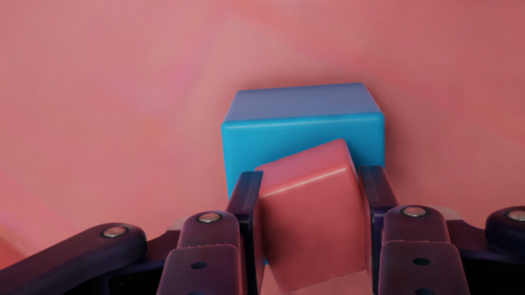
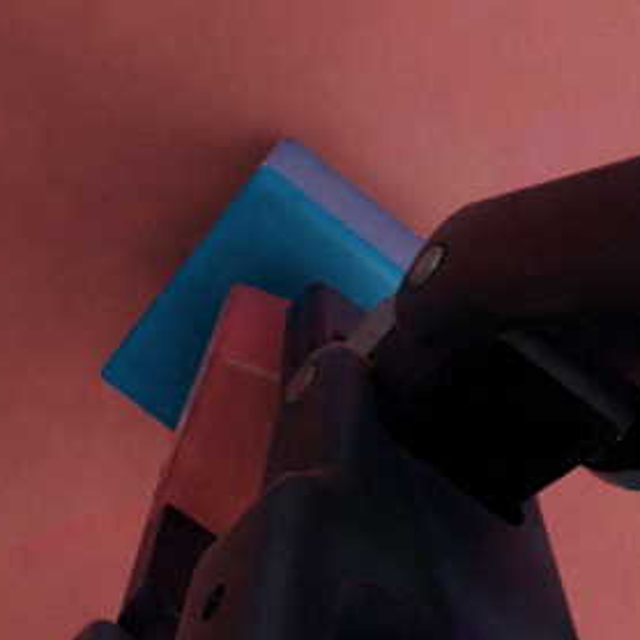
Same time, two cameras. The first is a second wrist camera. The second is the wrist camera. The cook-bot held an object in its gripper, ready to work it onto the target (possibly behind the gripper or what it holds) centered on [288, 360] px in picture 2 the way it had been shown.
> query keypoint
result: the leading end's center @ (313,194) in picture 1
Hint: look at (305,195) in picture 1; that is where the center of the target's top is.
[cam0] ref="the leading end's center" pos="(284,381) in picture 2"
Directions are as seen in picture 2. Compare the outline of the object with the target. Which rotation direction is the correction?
Clockwise

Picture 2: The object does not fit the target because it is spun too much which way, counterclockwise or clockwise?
counterclockwise

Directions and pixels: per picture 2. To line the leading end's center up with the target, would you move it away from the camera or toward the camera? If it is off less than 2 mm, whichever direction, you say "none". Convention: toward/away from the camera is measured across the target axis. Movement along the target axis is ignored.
toward

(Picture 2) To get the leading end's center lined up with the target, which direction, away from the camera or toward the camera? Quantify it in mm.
2.8 mm toward

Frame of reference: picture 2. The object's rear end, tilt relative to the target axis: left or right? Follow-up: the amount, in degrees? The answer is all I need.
5° right

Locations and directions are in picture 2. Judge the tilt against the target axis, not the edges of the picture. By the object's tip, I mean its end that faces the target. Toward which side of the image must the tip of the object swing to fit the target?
Right
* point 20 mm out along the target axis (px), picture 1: (307,224)
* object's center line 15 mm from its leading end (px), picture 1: (313,212)
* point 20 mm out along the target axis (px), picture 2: (276,412)
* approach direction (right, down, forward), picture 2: [0.07, -0.17, 0.98]
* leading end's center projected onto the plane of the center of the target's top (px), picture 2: (285,375)
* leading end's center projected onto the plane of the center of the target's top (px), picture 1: (313,191)
